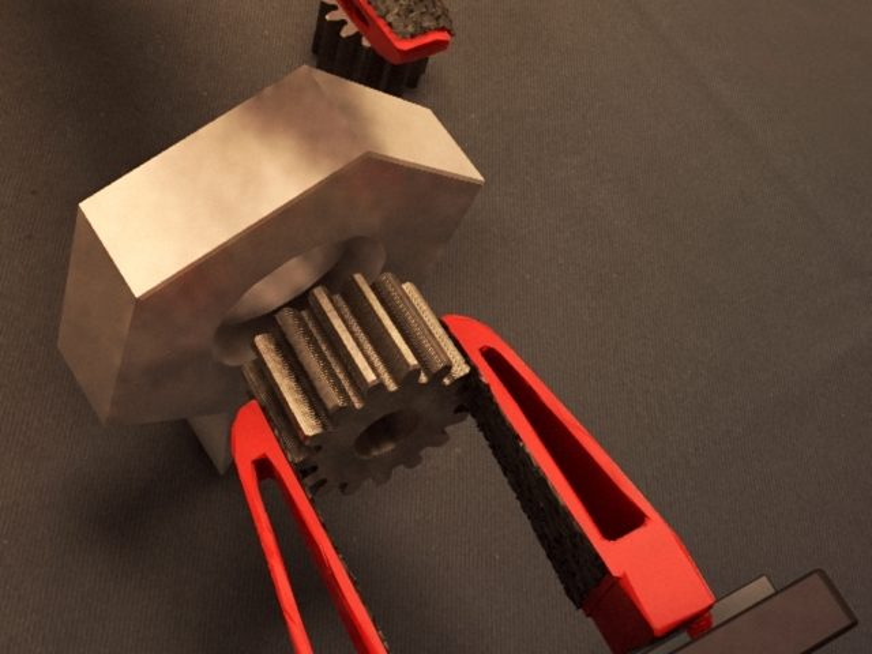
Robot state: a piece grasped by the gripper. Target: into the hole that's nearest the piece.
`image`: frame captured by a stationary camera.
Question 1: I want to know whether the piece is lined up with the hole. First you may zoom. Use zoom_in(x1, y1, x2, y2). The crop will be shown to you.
zoom_in(190, 130, 500, 440)
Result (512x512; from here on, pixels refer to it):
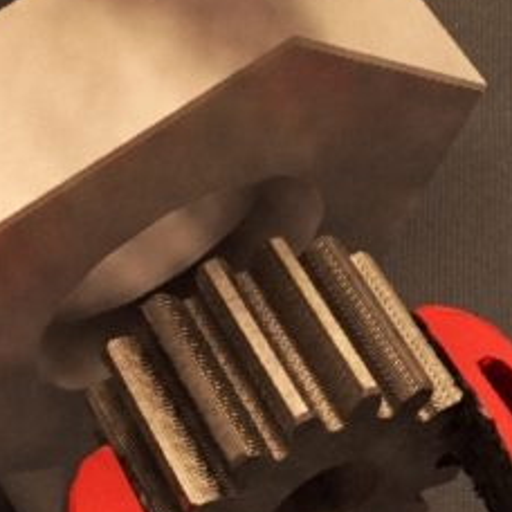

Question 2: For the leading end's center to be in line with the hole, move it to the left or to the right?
Left

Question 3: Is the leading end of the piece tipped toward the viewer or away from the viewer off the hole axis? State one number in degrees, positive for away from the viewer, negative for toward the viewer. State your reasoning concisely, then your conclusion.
If it were straight, the piece would be seen about 70° from end-on
It's seen about 58° from end-on
Its tail end leans 70 - 58 = 12° toward the viewer, so its leading end points away from the viewer
Answer: 12

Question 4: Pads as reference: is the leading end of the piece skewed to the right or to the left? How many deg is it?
Left, 1 deg

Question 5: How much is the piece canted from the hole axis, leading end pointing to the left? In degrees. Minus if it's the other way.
-3

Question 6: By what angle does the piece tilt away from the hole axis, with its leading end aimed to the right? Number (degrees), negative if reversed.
3

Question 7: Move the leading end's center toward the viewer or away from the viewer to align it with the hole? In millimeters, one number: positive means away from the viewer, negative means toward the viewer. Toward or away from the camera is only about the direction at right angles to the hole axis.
3.4

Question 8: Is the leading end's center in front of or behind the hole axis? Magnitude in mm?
In front, 3.4 mm

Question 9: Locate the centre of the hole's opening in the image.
(183, 286)

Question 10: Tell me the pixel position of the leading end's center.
(236, 349)

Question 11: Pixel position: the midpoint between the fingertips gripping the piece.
(263, 378)

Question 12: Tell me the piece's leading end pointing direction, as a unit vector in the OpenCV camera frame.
[-0.48, -0.72, 0.50]

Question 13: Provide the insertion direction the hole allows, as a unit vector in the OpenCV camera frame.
[-0.56, -0.78, 0.29]

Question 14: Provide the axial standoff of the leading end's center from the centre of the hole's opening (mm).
12.7 mm

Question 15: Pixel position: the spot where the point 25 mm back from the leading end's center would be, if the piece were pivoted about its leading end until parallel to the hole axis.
(343, 506)

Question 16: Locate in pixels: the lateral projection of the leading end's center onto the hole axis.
(234, 361)

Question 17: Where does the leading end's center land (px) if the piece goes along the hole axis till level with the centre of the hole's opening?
(185, 273)
